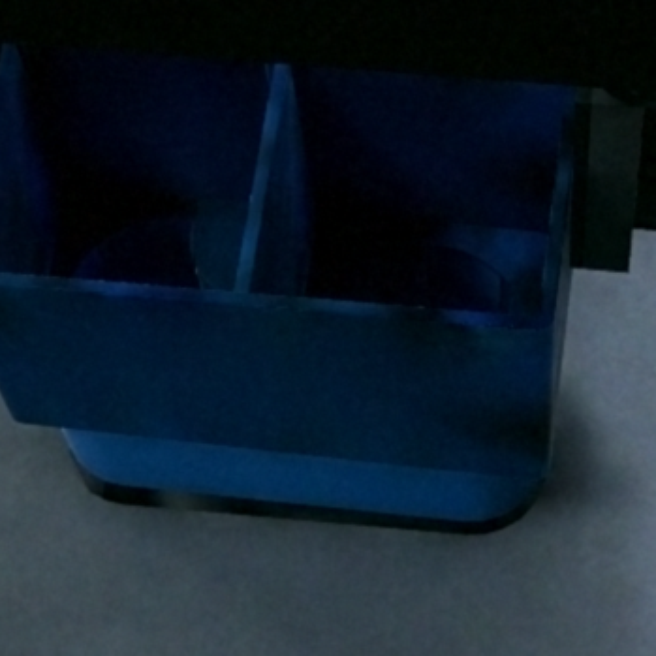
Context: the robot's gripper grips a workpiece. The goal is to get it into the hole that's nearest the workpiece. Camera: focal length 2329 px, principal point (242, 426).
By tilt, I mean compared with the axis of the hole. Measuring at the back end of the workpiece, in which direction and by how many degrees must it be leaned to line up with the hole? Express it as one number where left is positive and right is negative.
+2°
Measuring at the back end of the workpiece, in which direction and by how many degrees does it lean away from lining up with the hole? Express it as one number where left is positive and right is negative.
-2°
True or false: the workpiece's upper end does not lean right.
false
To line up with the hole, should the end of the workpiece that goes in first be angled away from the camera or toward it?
toward
